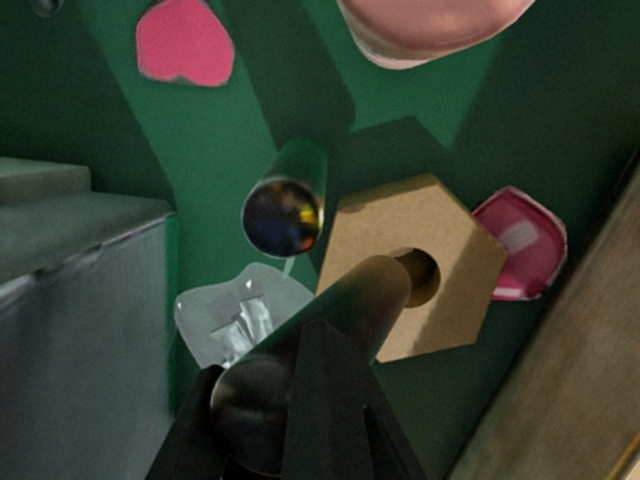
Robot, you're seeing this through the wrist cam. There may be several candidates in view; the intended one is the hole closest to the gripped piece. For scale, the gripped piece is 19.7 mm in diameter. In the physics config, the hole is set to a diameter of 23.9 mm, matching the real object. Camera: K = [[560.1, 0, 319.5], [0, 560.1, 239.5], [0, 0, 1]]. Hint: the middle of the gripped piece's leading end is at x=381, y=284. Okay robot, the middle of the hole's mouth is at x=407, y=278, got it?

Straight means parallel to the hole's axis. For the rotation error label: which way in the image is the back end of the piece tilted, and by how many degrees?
Left, 10.3°

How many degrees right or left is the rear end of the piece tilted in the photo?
10.3° left.

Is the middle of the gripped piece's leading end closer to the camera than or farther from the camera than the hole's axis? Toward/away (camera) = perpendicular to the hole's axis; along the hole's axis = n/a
closer

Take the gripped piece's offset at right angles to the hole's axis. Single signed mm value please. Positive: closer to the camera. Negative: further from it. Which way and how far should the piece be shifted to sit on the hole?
-8

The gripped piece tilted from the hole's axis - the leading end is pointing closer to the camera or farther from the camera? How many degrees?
9.0 degrees farther

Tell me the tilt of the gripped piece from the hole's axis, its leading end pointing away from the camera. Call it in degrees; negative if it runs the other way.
9.0
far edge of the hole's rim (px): x=409, y=308
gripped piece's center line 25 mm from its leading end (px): x=364, y=304
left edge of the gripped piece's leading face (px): x=350, y=285
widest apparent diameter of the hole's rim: 66 px
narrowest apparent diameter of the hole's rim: 61 px
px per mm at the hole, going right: 2.7
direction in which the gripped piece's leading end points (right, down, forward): [0.29, -0.14, 0.95]
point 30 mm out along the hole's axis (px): x=412, y=311
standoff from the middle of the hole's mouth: 27 mm
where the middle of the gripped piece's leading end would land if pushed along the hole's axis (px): x=380, y=258
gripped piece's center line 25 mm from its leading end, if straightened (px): x=381, y=317
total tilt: 13.6 degrees
